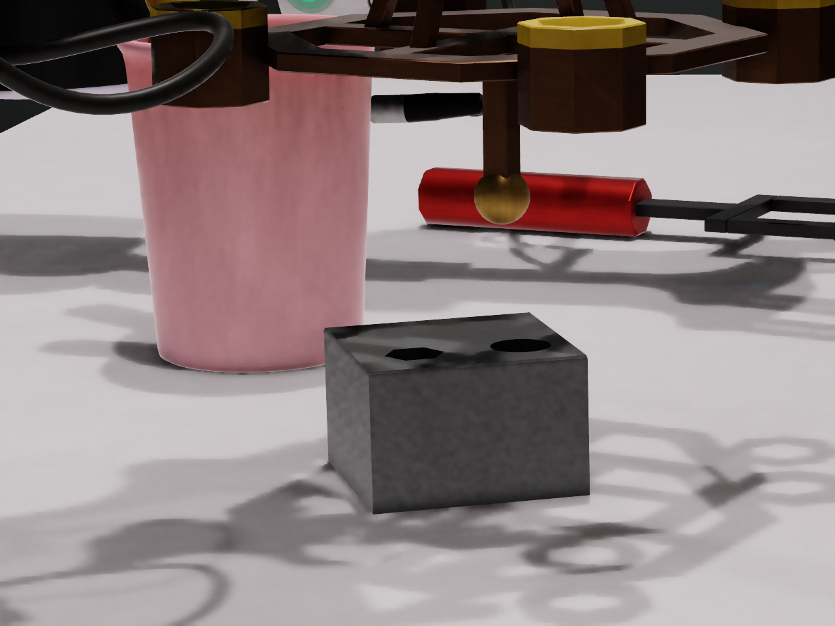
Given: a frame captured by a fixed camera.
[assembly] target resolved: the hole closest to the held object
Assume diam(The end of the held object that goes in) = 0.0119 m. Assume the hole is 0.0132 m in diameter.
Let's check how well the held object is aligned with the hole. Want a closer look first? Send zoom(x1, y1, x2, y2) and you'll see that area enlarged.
zoom(360, 30, 830, 500)
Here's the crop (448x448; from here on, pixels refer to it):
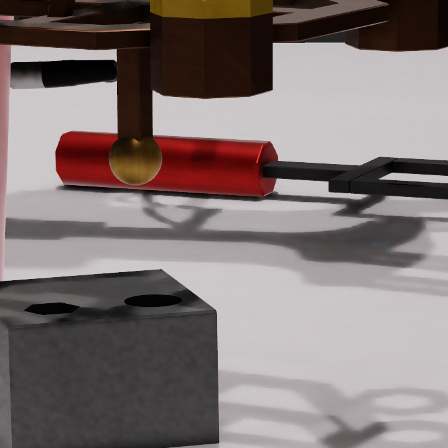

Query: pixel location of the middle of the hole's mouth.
(153, 300)

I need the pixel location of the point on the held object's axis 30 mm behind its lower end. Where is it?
(134, 51)

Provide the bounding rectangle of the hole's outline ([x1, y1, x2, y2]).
[124, 294, 182, 307]

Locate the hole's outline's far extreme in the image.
(152, 294)

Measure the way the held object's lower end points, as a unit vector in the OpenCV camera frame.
[0.01, 0.98, 0.19]

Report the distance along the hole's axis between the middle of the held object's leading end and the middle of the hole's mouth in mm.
27 mm

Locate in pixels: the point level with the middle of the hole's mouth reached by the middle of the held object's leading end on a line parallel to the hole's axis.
(138, 302)

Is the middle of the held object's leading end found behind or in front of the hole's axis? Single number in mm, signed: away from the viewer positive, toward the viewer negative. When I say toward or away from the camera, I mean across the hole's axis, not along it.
-1

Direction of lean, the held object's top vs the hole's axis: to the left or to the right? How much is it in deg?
Right, 1 degree

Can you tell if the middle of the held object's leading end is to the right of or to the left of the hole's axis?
Left

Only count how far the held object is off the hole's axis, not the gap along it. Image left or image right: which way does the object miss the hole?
Image left
